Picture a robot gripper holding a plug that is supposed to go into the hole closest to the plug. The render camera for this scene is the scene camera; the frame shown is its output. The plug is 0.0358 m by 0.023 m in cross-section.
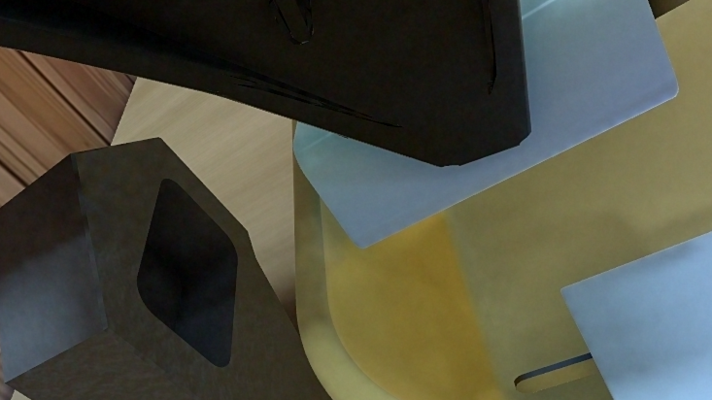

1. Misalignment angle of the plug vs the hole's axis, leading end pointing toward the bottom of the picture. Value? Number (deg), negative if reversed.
0
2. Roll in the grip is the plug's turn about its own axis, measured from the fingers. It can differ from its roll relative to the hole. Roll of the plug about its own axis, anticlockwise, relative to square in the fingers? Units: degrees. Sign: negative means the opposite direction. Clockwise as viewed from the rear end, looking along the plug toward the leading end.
-11
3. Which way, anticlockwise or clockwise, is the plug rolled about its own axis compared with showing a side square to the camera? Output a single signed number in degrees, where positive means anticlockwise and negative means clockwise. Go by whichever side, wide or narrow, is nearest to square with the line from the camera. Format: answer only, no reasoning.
21
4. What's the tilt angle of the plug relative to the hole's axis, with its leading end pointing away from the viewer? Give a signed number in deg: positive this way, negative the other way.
0
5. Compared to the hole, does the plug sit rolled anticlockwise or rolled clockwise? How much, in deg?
clockwise, 10°
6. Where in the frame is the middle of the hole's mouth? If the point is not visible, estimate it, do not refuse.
[194, 267]
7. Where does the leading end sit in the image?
[331, 163]
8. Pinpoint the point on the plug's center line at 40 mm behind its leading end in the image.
[555, 32]
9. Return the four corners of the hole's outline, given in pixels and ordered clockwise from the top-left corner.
[164, 169], [238, 246], [229, 377], [132, 296]
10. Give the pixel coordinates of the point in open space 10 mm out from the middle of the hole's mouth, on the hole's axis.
[230, 247]
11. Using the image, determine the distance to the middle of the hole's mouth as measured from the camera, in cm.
12.8 cm
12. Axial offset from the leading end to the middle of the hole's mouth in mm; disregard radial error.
37.2 mm
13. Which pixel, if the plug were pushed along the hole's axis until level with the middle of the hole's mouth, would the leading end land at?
[182, 249]
